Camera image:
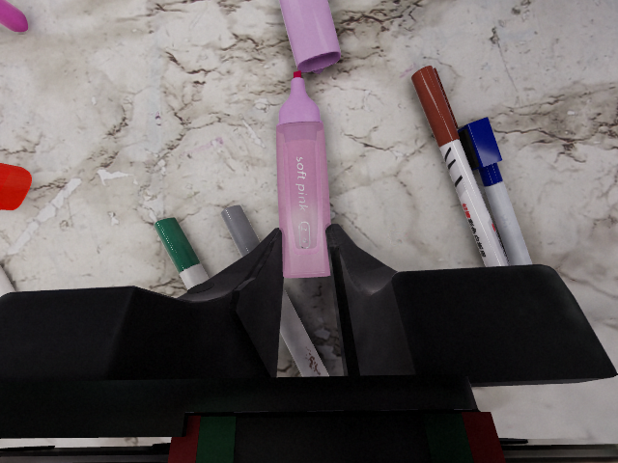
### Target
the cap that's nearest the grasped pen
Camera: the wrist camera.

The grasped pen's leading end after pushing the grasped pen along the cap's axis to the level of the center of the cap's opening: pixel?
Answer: (296, 70)
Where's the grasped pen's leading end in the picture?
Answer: (297, 70)
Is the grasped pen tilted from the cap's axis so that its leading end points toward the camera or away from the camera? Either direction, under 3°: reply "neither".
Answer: away
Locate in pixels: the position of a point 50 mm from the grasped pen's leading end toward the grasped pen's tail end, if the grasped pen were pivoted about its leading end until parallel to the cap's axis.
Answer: (322, 162)
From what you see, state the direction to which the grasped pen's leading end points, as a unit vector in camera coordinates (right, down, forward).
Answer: [-0.05, -1.00, 0.08]
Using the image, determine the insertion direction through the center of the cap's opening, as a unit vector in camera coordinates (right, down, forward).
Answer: [-0.27, -0.96, -0.05]
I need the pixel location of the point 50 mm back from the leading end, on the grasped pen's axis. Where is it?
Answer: (301, 163)
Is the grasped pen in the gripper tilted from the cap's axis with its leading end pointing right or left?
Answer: right
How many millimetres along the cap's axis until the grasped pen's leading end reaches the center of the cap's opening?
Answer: 0.5 mm
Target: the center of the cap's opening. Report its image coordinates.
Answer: (319, 62)
